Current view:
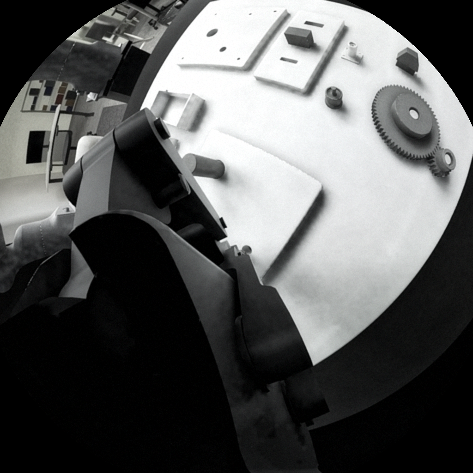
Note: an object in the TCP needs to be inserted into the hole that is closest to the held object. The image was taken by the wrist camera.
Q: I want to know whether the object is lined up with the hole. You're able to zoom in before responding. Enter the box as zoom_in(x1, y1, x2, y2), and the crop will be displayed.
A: zoom_in(190, 200, 290, 300)
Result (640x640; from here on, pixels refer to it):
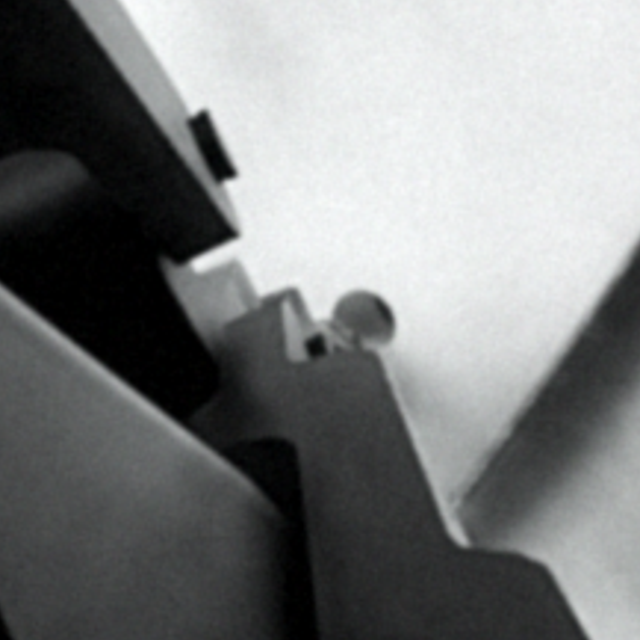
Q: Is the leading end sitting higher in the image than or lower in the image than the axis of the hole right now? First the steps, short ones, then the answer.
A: Leading end at [331, 347], hole at [363, 324]
Gap along the axis ≈ 3.7 mm
Pushed straight in, it lands at [343, 339]
Its miss has a component of 17.6 px down in the image
Scale that way ≈ 7.44 px/mm
Offset = 17.6 / 7.44 = 2.4 mm
So: lower
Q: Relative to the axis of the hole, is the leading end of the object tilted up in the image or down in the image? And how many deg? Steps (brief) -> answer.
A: Leading end at [331, 347]
10 mm back along its center line: [308, 377]
If it were straight, that would be at [295, 371]
The difference has a component of 4.7 px down in the image
At about 7.93 px/mm, that's 4.7 / 7.93 = 0.6 mm
Its back end leans asin(0.6 / 10) = 3° that way, so its leading end points up in the image
So: up, 3 deg
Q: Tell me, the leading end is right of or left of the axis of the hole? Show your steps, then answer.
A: Leading end at [331, 347], hole at [363, 324]
Gap along the axis ≈ 3.7 mm
Pushed straight in, it lands at [343, 339]
Its miss has a component of 19.4 px left
Scale that way ≈ 7.15 px/mm
Offset = 19.4 / 7.15 = 2.7 mm
So: left
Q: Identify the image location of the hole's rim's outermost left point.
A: [331, 320]
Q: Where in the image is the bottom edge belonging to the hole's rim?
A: [362, 358]
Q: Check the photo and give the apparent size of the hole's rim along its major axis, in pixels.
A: 71 px
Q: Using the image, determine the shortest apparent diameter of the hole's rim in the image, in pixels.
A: 61 px
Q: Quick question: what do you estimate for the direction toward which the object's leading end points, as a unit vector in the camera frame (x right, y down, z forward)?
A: [0.30, -0.27, 0.92]
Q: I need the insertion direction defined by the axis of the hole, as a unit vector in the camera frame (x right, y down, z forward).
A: [0.46, -0.20, 0.87]
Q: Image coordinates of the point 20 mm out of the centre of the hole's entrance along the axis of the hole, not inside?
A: [290, 371]
